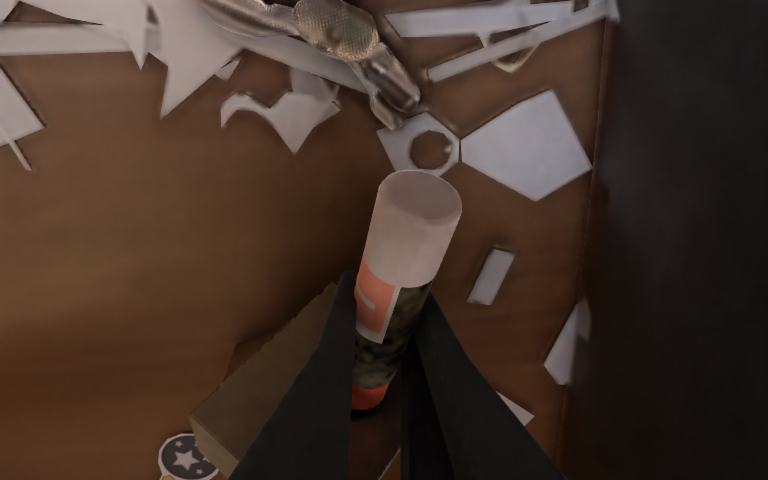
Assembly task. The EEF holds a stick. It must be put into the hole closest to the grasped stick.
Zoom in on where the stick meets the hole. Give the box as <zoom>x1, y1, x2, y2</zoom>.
<zoom>250, 240, 460, 450</zoom>
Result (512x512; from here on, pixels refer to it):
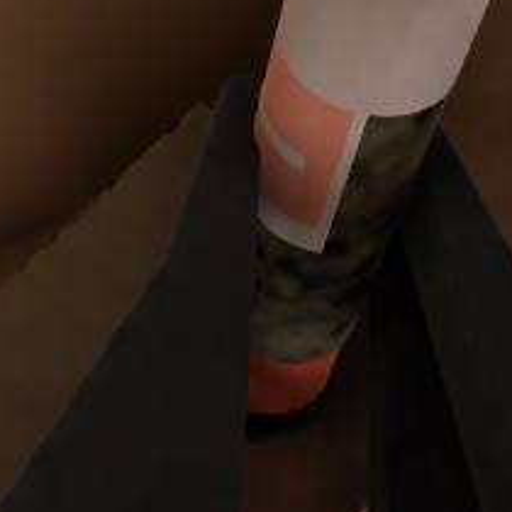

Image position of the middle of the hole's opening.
(253, 361)

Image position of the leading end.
(268, 357)

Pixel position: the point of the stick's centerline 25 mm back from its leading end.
(301, 253)

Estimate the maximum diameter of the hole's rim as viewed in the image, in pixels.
150 px

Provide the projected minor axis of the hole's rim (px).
140 px

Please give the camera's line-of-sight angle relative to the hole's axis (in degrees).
26 deg

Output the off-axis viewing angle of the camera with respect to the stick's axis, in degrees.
30 deg

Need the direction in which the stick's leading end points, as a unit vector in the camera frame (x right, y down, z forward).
[-0.19, 0.70, 0.69]

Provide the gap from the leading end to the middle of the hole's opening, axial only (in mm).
3.1 mm

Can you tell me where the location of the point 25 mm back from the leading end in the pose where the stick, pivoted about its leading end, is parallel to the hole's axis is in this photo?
(299, 266)

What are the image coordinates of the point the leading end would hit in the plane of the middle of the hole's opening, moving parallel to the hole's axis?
(264, 367)

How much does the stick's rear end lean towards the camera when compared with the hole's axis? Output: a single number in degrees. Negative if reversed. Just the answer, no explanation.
-4

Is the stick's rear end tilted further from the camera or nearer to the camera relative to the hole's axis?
further

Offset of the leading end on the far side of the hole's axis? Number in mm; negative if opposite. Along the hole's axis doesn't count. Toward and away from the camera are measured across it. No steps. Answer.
-0.3

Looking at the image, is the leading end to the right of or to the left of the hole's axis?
right
